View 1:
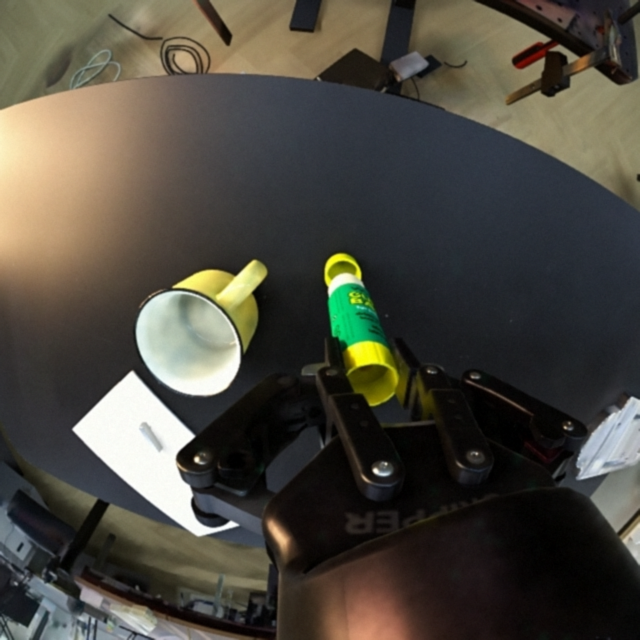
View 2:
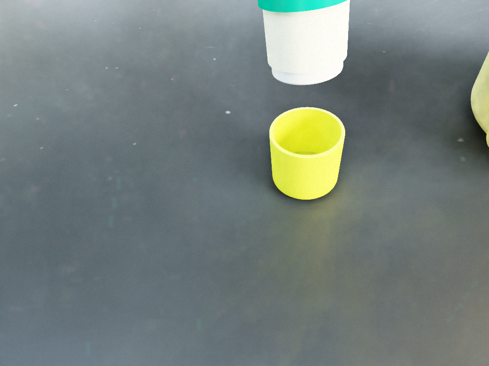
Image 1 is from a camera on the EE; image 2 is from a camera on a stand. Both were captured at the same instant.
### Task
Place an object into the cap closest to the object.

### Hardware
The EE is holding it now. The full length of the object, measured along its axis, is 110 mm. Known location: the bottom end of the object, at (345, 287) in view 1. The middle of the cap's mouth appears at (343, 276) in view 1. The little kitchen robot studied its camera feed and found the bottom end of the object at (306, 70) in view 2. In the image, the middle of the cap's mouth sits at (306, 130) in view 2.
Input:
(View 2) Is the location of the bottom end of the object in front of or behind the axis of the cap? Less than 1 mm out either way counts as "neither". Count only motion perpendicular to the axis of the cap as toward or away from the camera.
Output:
Behind
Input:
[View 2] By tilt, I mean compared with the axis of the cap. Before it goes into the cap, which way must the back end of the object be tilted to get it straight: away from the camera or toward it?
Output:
The back end must be tilted 10° toward the camera.
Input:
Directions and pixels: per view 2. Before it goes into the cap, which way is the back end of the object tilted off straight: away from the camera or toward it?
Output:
The back end is tilted 10° away from the camera.
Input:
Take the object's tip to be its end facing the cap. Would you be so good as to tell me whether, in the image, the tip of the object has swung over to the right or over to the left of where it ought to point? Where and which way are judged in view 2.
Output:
It has swung 4° over to the right.
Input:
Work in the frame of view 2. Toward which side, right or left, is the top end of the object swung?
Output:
left
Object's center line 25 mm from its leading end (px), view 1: (349, 303)
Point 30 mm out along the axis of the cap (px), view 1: (344, 285)
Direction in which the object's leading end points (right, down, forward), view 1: [-0.04, -0.51, 0.86]
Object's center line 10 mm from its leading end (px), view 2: (306, 41)
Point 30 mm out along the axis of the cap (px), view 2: (309, 65)
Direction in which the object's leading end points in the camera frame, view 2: [0.14, 0.75, 0.64]
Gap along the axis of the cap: 26.3 mm
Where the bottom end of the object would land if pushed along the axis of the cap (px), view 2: (304, 126)
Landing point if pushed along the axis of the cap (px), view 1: (344, 279)
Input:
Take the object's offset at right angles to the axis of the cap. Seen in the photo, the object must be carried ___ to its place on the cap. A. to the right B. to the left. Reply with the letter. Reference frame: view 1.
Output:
B
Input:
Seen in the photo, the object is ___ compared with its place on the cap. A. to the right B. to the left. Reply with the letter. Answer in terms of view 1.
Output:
A
